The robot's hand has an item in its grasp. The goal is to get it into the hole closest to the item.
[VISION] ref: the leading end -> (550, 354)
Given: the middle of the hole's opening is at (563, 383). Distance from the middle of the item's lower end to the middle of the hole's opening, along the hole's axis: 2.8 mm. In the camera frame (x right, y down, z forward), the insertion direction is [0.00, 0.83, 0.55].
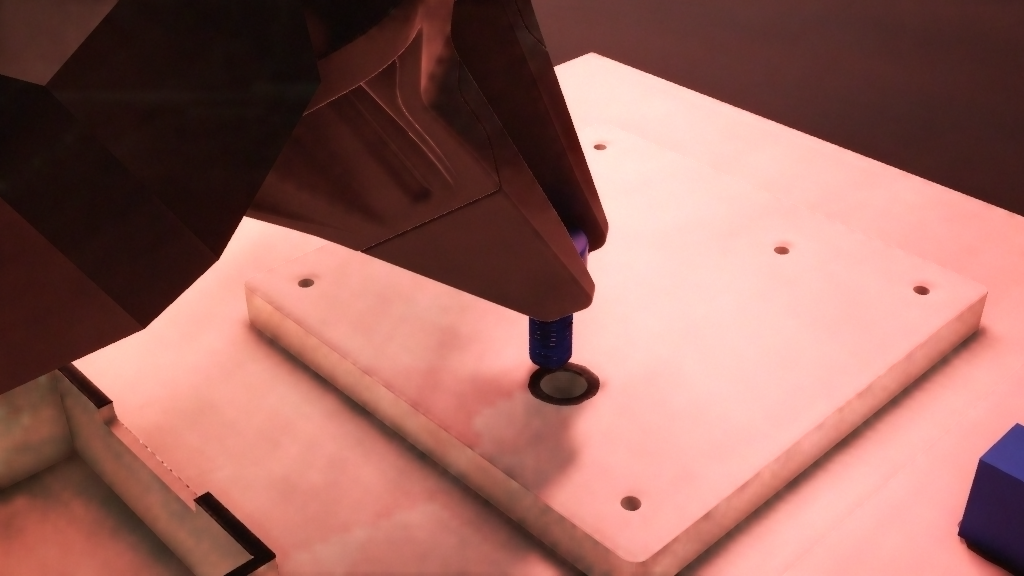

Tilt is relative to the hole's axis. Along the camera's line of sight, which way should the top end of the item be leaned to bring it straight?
Away from the camera

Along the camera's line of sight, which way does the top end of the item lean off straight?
Toward the camera

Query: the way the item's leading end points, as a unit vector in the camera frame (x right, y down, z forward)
[0.02, 0.73, 0.69]

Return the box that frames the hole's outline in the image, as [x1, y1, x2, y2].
[539, 368, 587, 398]

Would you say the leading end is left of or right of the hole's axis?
Left

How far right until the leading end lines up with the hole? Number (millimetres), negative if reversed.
2.6

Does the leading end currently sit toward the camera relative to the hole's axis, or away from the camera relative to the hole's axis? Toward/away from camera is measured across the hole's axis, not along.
Away

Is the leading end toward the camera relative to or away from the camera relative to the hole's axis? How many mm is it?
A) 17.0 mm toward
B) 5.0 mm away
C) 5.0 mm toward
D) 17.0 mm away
B

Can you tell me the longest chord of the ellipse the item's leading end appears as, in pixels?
43

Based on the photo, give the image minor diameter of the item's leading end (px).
31

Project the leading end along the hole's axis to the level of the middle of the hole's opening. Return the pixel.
(550, 366)

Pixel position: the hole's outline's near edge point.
(563, 398)

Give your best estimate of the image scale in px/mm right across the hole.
5.4

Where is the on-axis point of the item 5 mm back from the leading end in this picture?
(550, 335)
